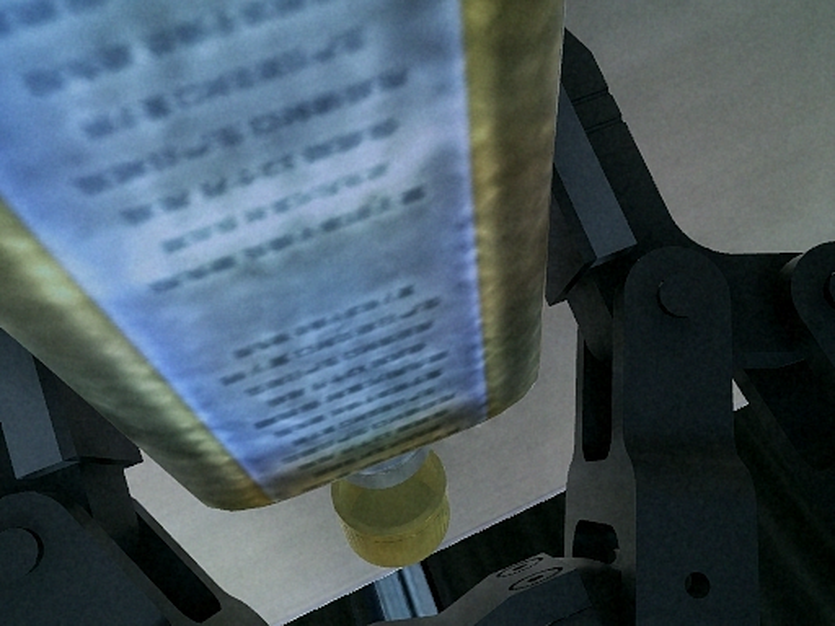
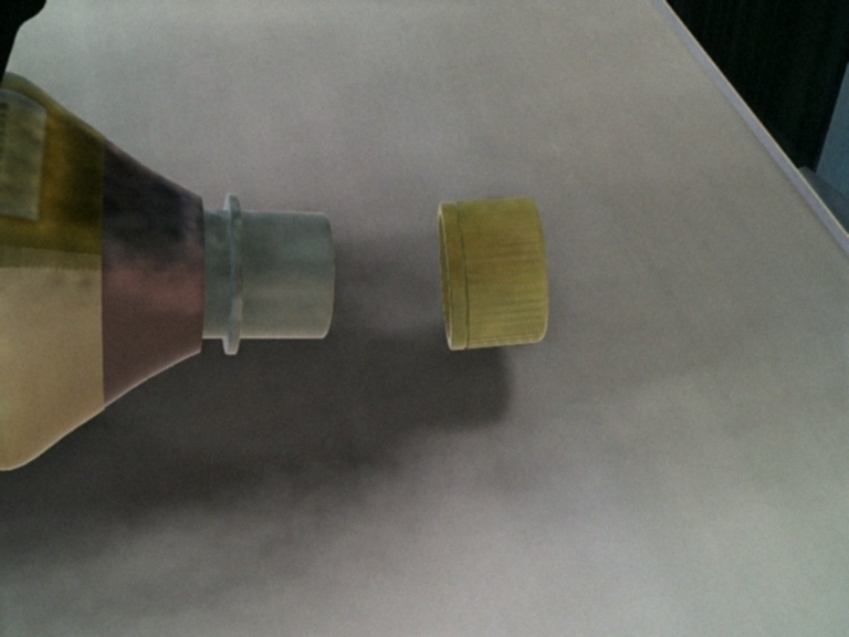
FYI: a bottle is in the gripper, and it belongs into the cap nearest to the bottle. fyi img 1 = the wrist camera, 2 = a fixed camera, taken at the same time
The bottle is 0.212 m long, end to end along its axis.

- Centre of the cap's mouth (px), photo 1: (388, 482)
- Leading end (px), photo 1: (378, 437)
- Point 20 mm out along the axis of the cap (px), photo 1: (378, 439)
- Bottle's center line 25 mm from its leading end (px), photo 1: (361, 392)
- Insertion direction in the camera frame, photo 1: [0.10, 0.69, 0.72]
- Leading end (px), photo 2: (324, 275)
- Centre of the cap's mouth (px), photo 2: (444, 276)
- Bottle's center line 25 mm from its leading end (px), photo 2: (199, 274)
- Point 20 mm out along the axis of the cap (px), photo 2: (347, 283)
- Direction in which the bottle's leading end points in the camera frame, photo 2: [0.97, 0.00, 0.24]
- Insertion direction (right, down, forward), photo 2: [1.00, -0.08, 0.03]
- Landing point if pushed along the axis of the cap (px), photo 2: (444, 266)
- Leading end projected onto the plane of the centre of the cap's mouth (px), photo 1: (391, 491)
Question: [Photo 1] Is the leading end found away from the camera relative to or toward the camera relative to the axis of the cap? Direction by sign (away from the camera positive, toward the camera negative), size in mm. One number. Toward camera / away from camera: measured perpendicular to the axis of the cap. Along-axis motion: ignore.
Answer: -2.8
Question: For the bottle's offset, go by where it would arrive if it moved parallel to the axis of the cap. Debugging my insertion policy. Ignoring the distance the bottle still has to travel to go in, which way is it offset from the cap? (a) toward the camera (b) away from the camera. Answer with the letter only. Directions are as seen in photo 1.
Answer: a
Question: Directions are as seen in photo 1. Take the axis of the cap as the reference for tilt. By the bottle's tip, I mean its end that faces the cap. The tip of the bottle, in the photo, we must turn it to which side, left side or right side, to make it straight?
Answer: left
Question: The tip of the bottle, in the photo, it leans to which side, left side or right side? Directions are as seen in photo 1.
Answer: right
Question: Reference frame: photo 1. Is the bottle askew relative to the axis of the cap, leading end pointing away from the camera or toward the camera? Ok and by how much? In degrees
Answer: Away, 12 deg
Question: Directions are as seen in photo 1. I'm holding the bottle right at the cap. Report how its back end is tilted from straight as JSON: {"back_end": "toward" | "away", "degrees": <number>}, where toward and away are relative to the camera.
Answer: {"back_end": "toward", "degrees": 12}
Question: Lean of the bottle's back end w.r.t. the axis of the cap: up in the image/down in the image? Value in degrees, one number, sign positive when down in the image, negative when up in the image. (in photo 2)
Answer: -5
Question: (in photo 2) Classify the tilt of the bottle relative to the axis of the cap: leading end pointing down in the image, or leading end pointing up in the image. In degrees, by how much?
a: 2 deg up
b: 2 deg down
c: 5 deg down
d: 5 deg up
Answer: c
